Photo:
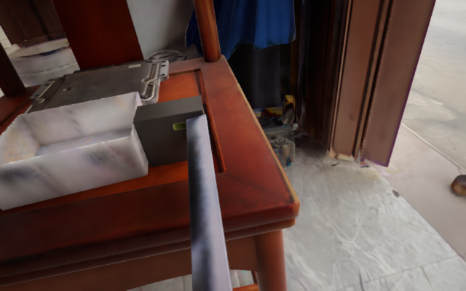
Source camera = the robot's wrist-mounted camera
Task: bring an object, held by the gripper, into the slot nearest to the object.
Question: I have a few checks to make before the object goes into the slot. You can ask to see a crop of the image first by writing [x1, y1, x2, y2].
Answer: [160, 60, 260, 160]
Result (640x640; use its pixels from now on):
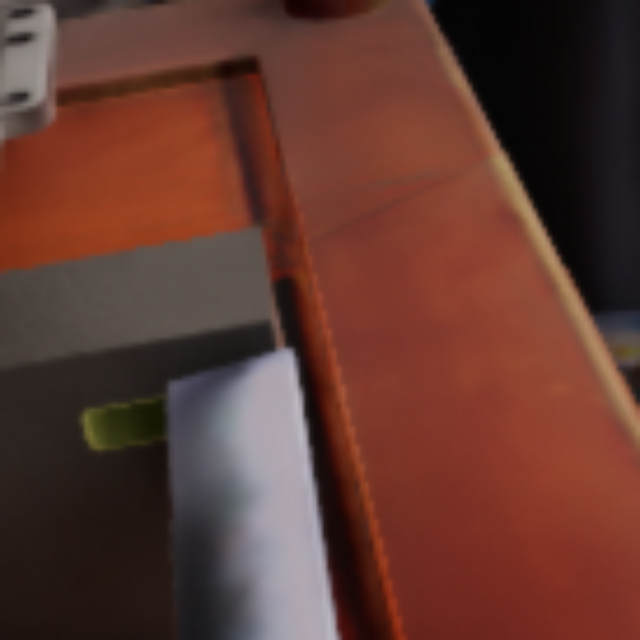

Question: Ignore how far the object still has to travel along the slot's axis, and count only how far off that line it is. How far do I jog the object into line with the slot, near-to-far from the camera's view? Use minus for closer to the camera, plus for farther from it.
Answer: +9.0 mm

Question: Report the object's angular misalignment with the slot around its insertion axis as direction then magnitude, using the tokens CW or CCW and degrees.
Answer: CCW 7

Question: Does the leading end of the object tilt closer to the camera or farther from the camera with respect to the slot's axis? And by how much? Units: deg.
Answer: 2° closer

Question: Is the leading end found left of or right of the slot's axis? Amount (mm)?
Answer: 9.6 mm right

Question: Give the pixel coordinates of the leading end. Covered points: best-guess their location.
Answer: (230, 373)

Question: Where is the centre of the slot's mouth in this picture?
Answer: (169, 417)

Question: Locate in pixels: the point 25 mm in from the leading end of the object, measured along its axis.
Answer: (239, 466)

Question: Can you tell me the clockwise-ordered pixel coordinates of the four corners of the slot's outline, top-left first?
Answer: (86, 412), (241, 384), (249, 421), (97, 449)

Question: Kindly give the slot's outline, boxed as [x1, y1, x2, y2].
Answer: [86, 384, 249, 449]

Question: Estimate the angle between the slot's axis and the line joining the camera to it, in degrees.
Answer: 31

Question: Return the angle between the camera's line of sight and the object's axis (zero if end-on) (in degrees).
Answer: 31

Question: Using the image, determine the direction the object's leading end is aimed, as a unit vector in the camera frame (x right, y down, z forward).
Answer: [-0.15, -0.59, 0.79]

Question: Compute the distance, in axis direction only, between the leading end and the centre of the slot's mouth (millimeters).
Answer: 3.3

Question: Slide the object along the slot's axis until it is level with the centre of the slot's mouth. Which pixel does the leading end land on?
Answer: (229, 363)
